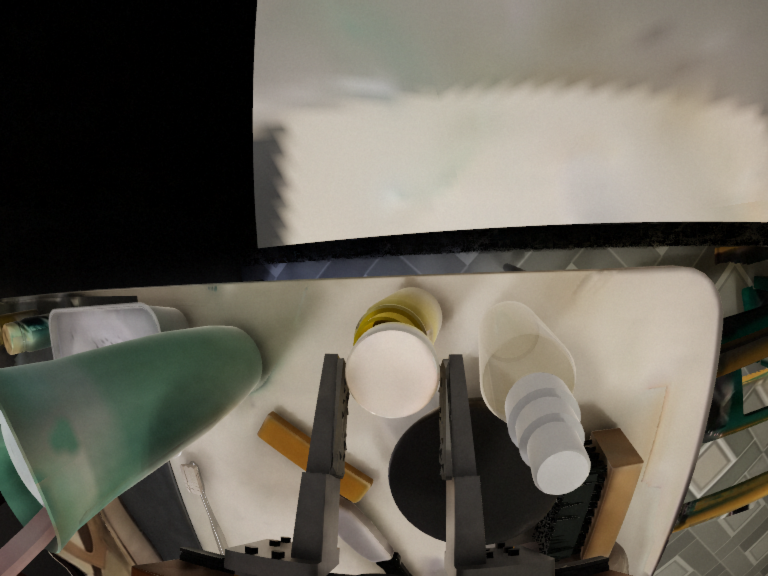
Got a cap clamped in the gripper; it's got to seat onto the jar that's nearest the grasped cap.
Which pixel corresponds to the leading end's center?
[394, 365]

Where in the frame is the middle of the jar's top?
[384, 348]

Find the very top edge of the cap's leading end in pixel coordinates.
[394, 321]

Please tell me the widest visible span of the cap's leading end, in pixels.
88 px

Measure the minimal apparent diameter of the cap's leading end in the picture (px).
85 px

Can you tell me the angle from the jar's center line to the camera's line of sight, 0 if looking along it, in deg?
20 deg

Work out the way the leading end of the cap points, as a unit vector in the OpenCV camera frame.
[0.07, -0.02, 1.00]

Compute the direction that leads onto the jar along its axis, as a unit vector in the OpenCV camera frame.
[0.23, -0.10, 0.97]

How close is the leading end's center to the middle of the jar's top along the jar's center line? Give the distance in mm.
16.1 mm

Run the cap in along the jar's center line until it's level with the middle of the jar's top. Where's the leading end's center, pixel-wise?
[402, 353]

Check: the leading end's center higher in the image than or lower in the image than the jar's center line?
Lower

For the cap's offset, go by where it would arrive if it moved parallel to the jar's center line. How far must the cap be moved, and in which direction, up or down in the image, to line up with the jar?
1.5 mm up

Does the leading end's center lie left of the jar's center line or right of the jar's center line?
Right

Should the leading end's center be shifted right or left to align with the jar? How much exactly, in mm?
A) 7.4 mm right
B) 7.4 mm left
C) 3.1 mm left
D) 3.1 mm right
B

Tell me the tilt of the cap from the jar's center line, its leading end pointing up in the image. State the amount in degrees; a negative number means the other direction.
-5

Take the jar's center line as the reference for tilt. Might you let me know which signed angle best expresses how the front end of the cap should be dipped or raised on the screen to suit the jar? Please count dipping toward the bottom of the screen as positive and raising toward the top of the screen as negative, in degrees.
-5°

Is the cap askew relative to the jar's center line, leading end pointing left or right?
Left

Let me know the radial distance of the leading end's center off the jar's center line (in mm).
7.6 mm
